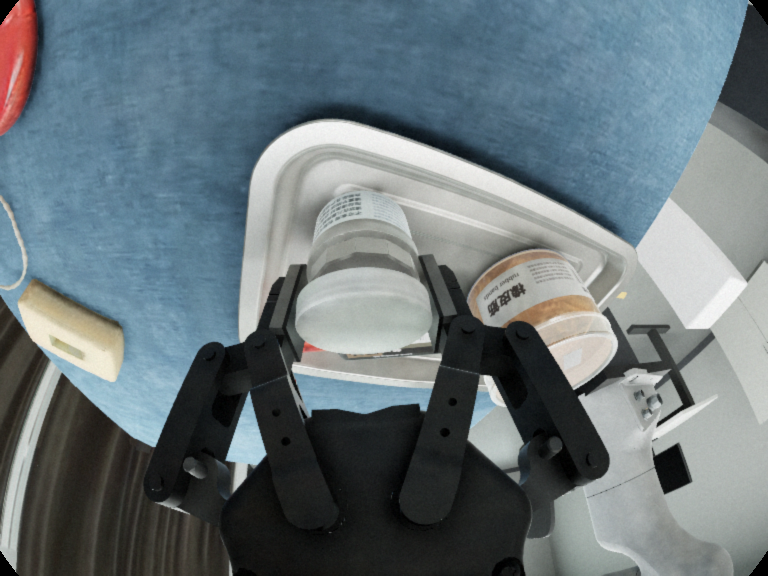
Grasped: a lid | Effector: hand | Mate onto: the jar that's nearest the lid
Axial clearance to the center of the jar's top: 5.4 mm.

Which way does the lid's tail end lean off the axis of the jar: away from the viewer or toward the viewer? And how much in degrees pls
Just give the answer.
away, 12 degrees
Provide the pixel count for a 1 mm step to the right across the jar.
2.5
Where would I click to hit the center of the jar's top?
(365, 295)
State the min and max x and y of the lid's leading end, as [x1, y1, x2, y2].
[296, 266, 428, 333]
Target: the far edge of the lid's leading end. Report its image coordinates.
(364, 333)
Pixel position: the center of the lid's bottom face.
(363, 305)
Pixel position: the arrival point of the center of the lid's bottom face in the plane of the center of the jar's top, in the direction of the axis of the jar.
(362, 295)
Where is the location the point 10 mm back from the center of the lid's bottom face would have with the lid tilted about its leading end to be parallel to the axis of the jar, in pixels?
(364, 325)
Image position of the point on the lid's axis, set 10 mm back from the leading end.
(364, 328)
